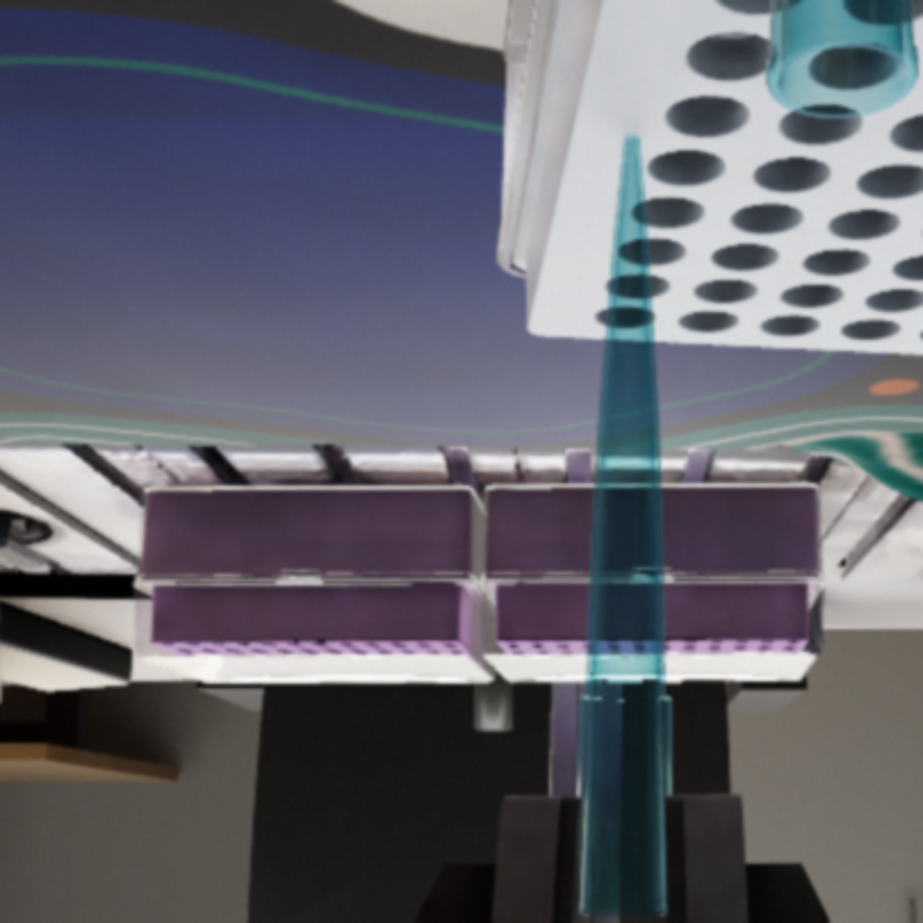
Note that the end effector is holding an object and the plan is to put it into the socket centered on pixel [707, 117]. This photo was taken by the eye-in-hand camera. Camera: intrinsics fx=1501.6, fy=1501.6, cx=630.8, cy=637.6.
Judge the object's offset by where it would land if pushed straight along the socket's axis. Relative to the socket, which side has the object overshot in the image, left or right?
Left
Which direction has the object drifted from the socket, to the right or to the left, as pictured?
It has drifted to the left.
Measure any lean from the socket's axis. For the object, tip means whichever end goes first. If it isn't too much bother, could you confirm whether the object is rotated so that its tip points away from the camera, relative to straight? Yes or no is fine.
No
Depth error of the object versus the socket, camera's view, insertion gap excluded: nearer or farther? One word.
farther
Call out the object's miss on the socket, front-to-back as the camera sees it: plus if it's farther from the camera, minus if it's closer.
+3.3 mm
